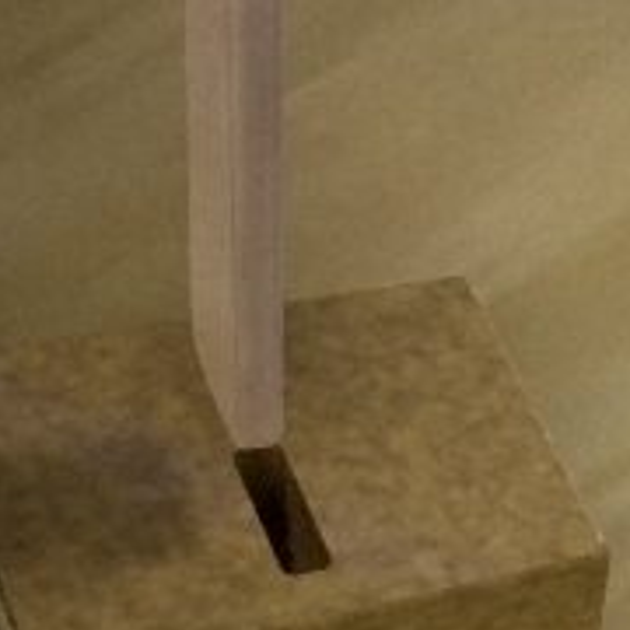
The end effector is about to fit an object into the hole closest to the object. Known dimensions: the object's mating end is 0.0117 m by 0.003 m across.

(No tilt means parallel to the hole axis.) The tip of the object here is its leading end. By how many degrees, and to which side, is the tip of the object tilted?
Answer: 4° to the left
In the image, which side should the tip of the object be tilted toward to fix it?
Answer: Right
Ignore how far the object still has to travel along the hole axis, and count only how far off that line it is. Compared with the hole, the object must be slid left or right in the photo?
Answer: Right
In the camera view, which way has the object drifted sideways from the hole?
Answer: To the left
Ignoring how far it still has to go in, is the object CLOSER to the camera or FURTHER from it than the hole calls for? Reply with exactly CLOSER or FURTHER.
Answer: FURTHER
